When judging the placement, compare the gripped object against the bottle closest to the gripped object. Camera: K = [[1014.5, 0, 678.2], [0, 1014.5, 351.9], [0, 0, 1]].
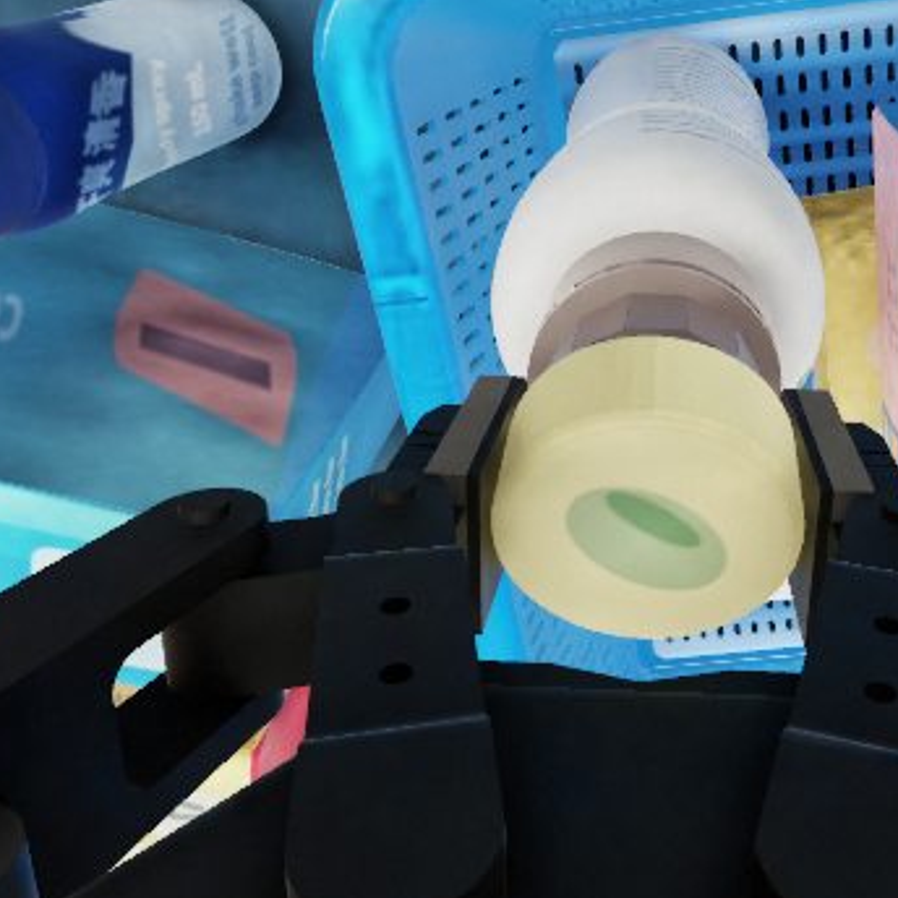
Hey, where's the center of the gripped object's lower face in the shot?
(651, 448)
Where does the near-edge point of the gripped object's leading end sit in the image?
(658, 331)
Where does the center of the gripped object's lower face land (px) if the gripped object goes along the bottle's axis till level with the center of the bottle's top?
(653, 419)
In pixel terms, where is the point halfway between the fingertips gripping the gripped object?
(651, 455)
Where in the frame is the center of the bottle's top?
(652, 431)
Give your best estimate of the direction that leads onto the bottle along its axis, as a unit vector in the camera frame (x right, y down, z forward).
[0.00, -0.41, 0.91]
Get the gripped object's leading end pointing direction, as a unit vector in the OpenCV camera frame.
[0.01, -0.58, 0.82]
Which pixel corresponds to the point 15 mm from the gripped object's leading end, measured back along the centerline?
(648, 524)
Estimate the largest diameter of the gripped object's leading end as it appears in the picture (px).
283 px
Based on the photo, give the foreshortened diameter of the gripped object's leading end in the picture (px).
216 px
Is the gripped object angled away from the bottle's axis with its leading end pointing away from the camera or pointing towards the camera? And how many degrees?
towards, 11.2 deg
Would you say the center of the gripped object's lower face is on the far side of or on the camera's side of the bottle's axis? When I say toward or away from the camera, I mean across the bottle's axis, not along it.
camera's side
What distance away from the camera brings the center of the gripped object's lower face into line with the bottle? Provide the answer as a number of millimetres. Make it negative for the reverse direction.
+2.1
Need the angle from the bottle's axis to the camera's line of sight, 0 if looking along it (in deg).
28.4 deg
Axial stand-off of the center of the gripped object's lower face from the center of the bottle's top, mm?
9.0 mm
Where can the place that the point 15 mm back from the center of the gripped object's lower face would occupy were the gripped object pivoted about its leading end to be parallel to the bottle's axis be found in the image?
(648, 506)
